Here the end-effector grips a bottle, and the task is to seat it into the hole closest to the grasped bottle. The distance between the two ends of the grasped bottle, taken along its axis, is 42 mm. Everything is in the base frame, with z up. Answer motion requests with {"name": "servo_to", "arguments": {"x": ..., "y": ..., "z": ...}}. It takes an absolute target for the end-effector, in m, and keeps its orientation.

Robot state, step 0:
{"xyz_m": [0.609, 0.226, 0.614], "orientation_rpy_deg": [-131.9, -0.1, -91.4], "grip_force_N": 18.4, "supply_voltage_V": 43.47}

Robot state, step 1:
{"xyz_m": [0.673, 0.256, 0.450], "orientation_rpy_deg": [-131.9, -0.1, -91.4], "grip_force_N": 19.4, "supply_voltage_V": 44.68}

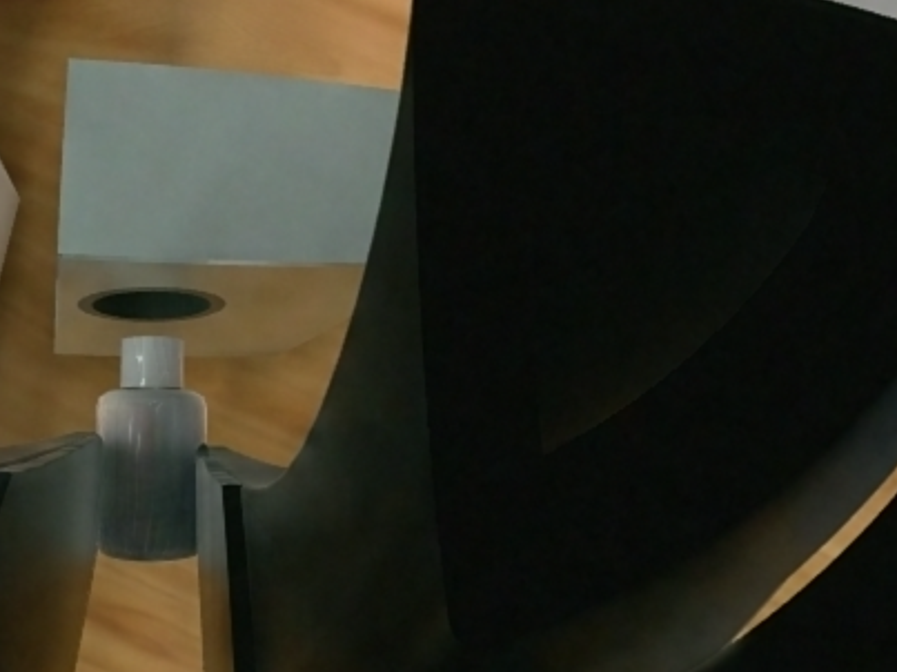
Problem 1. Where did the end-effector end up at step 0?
[0.609, 0.226, 0.614]
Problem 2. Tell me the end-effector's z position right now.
0.450 m
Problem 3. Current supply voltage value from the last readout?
44.68 V
